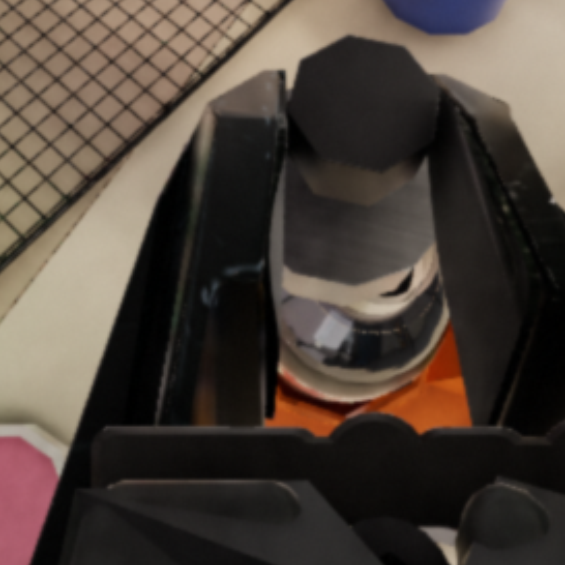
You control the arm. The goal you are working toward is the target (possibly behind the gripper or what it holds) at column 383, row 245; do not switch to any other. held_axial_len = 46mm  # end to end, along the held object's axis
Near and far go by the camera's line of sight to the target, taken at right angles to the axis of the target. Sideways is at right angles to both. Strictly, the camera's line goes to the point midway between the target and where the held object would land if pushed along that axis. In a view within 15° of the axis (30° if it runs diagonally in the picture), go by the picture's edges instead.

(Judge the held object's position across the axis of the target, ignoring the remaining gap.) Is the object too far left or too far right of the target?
left
